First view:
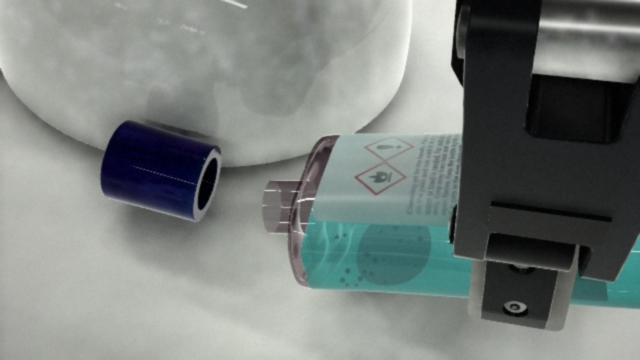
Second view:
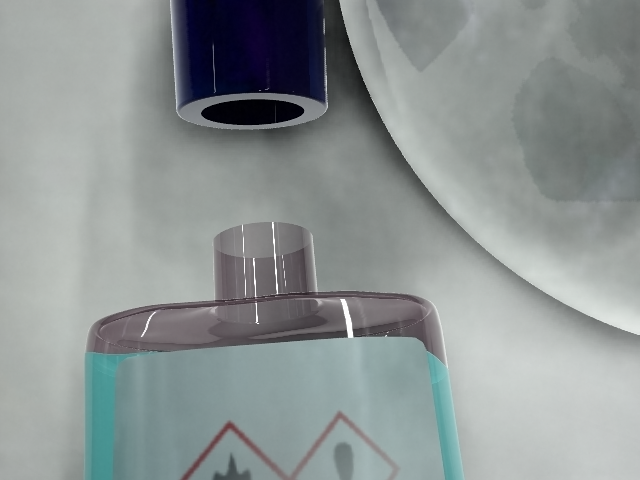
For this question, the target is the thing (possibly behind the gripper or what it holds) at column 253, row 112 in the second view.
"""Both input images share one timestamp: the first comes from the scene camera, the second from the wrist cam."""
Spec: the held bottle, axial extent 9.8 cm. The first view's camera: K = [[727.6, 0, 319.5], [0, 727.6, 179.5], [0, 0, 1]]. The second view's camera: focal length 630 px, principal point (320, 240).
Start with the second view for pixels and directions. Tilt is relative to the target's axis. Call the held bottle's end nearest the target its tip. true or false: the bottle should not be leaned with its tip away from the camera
true

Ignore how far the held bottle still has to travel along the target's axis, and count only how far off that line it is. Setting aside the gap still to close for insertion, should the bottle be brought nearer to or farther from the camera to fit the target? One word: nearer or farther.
nearer
